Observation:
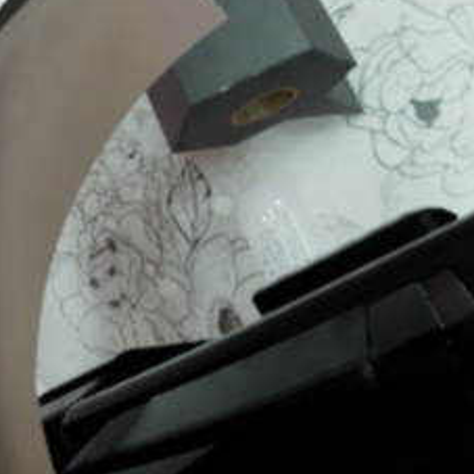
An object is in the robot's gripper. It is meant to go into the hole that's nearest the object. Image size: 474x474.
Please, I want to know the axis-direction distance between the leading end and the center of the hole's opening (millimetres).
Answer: 22 mm
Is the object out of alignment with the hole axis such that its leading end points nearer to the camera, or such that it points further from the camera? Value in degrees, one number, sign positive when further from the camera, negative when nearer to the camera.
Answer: 4
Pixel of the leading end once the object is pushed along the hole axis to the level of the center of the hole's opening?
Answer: (225, 118)
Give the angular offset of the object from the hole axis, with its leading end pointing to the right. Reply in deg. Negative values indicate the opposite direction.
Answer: -1
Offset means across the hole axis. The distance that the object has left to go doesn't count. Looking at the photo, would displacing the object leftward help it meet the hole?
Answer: No
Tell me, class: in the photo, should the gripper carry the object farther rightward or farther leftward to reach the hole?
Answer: It should carry it farther rightward.
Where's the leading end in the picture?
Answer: (257, 186)
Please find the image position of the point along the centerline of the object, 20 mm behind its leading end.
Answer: (291, 252)
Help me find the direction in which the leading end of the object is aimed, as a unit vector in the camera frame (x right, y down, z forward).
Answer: [-0.45, -0.89, -0.01]
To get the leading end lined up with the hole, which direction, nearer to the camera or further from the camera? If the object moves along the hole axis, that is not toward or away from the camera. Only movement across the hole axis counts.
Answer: further
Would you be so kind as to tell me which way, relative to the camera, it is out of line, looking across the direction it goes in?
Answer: Toward the camera
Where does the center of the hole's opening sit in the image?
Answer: (264, 106)
